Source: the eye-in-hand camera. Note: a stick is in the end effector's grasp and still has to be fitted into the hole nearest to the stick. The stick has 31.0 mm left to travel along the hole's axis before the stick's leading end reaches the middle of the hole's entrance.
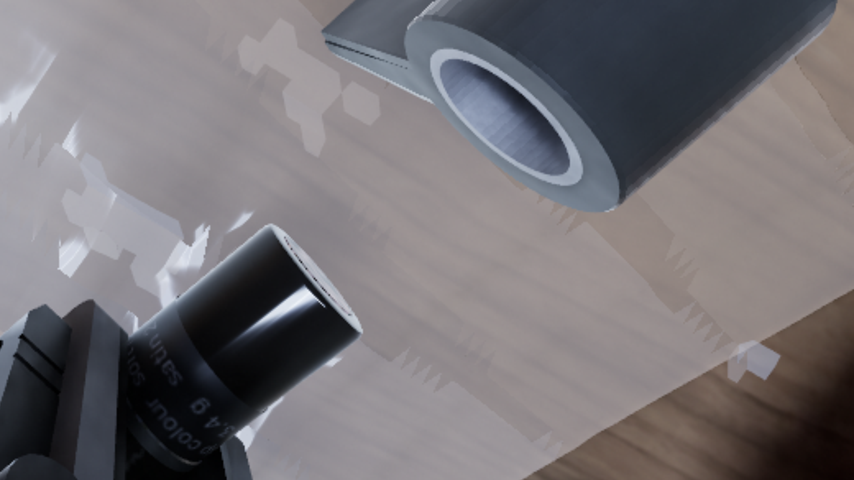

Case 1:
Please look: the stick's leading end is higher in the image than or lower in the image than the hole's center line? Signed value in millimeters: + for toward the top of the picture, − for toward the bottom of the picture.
+0.2
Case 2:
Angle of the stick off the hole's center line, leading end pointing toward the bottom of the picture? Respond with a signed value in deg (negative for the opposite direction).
+3
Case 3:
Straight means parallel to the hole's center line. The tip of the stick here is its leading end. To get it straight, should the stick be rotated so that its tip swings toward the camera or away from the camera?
Away from the camera
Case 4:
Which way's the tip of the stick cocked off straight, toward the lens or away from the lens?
Toward
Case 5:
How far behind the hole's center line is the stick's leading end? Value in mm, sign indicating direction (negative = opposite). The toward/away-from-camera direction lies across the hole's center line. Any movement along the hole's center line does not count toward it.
-3.8
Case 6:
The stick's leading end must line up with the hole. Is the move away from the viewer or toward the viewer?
Away
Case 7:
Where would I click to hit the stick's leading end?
(318, 274)
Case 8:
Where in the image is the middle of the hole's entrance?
(500, 117)
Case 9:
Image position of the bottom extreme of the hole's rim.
(563, 174)
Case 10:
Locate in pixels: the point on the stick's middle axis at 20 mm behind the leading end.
(201, 367)
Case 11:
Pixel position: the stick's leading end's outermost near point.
(312, 278)
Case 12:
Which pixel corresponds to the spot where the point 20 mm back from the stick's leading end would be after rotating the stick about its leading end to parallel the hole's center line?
(202, 376)
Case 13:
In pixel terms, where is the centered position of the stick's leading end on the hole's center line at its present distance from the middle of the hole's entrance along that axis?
(319, 276)
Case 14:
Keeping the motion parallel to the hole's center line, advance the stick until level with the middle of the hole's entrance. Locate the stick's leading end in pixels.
(507, 109)
